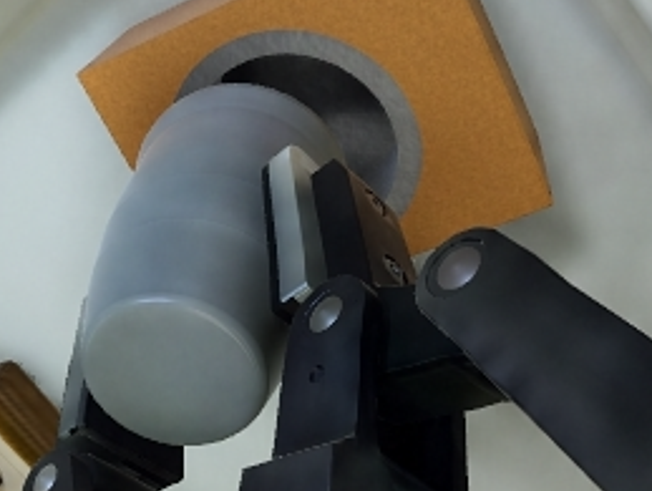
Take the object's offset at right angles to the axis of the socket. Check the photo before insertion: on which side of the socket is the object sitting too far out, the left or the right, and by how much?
The left, 7.4 mm
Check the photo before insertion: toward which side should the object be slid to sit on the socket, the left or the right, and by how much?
The right, 7.4 mm
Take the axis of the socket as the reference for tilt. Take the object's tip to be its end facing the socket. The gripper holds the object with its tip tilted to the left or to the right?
The tip is tilted to the left.
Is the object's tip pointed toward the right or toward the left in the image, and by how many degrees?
Toward the left, 3°
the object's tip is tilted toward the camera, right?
no
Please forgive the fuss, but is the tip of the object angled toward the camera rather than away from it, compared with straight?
No
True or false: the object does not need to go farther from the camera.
True
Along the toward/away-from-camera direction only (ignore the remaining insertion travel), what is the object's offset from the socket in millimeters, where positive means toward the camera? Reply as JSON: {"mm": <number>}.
{"mm": -7.5}
